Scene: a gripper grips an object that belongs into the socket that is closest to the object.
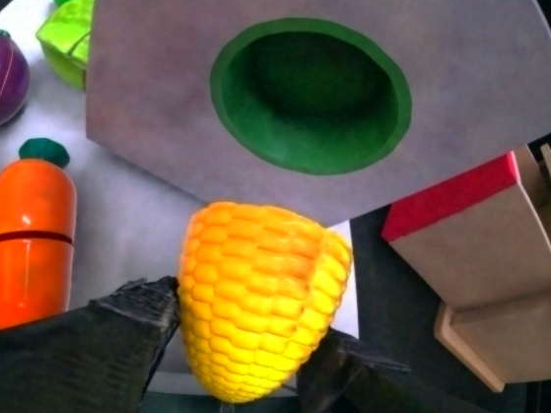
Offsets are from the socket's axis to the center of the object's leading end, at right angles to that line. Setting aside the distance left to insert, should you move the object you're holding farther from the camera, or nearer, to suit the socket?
Nearer
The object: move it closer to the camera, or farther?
Closer
